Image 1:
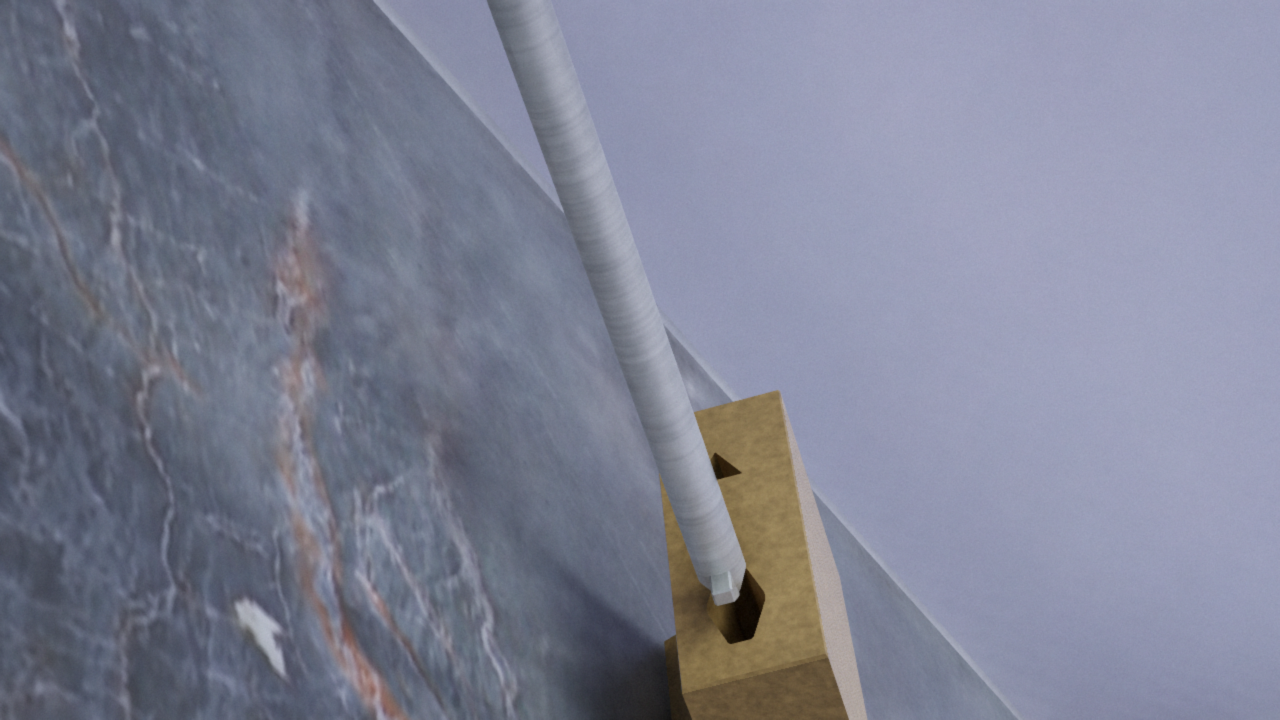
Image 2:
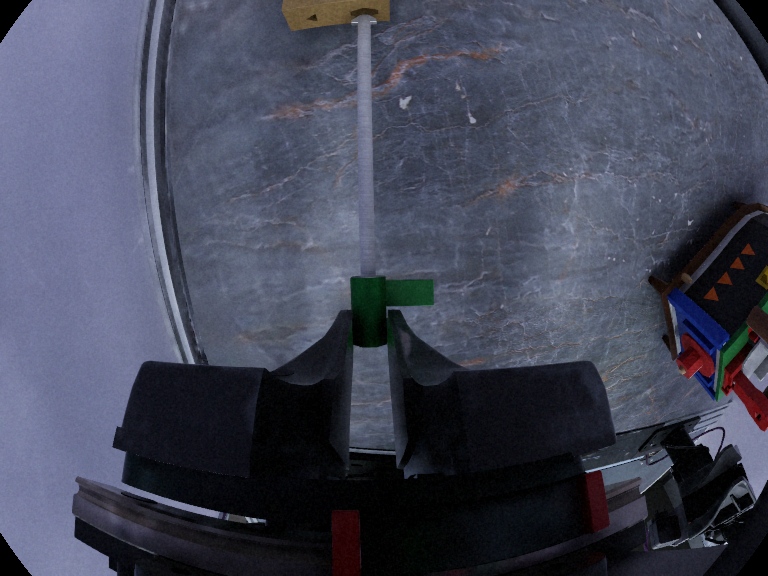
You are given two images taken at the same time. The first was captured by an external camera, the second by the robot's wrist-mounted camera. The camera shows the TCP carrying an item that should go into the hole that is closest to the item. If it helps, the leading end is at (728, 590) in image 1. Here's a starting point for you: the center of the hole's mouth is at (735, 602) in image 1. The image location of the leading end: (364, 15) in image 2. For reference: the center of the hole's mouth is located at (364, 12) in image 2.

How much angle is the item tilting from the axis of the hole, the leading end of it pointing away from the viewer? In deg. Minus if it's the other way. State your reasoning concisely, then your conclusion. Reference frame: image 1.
If it were straight, the item would be seen about 47° from end-on
It's seen about 48° from end-on
Its rear end leans 48 - 47 = 1° away from the viewer, so its leading end points toward the viewer
Answer: -1

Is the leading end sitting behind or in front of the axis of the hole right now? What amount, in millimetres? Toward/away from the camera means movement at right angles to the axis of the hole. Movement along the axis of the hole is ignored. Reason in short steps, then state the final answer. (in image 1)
Image 1: leading end at (728, 590), hole at (735, 602)
Image 2: leading end at (364, 15), hole at (364, 12)
Let g be the gap along the axis, d the offset away from image 1's camera, and s the offset to the right in image 1
s ≈ -0.3 mm
In image 1 it looks 2.0 mm out along the axis: 0.73 g + 0.68 d = 2.0
In image 2 it looks -0.1 mm across the axis (right is positive): -0.98 d - 0.21 s = -0.1
Solving: g = 2.6 mm, d = 0.2 mm
Answer: 0.2 mm behind

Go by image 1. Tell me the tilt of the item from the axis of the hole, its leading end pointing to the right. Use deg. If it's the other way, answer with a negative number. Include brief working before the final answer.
Leading end at (728, 590)
50 mm back along its center line: (630, 314)
If it were straight, that would be at (629, 317)
The difference has a component of 2.2 px to the right
At about 7.86 px/mm, that's 2.2 / 7.86 = 0.3 mm
Its rear end leans asin(0.3 / 50) = 0° that way
Answer: 0
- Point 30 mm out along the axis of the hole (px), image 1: (679, 447)
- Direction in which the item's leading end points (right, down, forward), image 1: [0.27, 0.76, 0.58]
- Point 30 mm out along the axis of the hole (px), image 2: (365, 50)
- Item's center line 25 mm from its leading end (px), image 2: (364, 47)
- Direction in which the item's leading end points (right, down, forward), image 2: [-0.03, -0.99, -0.12]
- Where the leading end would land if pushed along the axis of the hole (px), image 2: (364, 13)
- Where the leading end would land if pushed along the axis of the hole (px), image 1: (733, 602)
